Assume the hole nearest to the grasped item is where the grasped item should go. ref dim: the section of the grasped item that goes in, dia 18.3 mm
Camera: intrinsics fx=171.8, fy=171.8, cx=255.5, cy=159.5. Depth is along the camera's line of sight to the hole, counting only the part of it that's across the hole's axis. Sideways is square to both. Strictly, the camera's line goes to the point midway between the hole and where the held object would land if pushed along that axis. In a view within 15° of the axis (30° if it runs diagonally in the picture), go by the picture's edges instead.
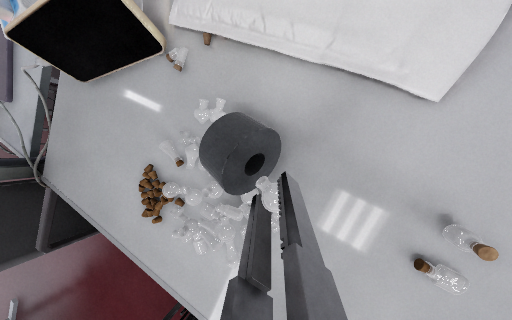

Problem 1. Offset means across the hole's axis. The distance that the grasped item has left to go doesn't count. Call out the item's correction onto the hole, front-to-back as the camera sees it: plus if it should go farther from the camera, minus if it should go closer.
+3.7 mm
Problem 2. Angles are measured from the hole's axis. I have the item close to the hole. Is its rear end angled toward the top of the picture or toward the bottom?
Bottom
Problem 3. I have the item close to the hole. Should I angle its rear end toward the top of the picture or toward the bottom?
Top
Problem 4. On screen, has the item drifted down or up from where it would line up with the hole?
Down
